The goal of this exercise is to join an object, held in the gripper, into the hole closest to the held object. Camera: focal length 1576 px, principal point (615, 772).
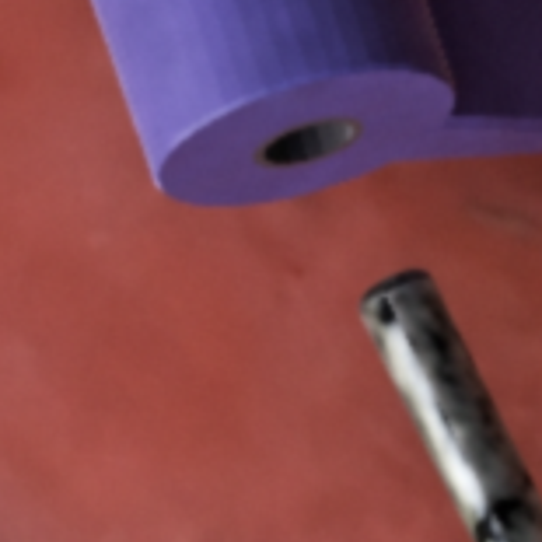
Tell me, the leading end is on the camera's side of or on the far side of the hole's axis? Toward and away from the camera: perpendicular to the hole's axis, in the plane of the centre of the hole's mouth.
far side
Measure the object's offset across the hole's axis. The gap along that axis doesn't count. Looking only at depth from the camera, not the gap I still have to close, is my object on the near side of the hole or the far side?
It's on the far side.
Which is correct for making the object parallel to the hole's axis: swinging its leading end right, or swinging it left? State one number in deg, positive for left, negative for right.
-8.1
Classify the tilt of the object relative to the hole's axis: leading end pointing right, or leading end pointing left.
left
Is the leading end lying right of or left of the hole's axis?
right
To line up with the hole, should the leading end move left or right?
left
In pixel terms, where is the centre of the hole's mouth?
(308, 143)
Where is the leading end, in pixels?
(390, 284)
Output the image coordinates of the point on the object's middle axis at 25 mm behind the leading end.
(490, 485)
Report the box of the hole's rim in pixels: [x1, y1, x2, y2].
[262, 122, 353, 163]
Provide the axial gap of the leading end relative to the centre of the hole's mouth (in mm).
16.3 mm
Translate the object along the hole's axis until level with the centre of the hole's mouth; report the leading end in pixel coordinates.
(343, 142)
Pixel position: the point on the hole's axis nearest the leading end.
(357, 287)
